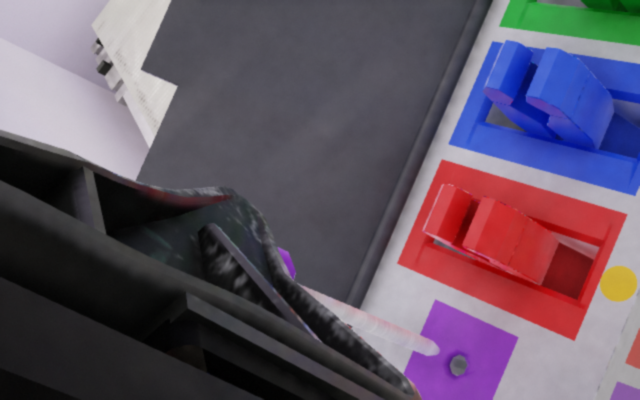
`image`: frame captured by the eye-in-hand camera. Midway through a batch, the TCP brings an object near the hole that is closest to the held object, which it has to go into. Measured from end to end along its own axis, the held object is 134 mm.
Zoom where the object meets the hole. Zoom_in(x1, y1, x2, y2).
zoom_in(370, 230, 540, 400)
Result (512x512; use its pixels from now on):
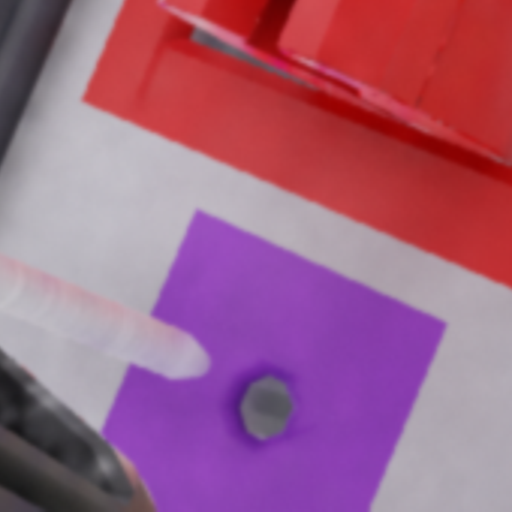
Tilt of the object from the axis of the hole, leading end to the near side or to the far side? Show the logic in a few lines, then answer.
If it were straight, the object would be seen about 31° from end-on
It's seen about 40° from end-on
Its rear end leans 40 - 31 = 9° to the far side, so its leading end points to the near side
Answer: Near side
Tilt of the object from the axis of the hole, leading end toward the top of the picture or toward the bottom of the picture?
Down
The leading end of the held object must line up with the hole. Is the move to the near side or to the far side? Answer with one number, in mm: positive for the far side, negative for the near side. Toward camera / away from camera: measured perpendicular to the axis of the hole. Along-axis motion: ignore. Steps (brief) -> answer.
Leading end at [200, 364], hole at [256, 405]
Gap along the axis ≈ 17.0 mm
Pushed straight in, it lands at [278, 387]
Its miss has a component of 16.9 px to the near side
Scale that way ≈ 8.12 px/mm
Offset = 16.9 / 8.12 = 2.1 mm
Answer: 2.1
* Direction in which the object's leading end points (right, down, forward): [0.70, 0.37, 0.61]
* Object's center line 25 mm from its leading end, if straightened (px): [71, 325]
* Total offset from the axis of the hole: 3.3 mm
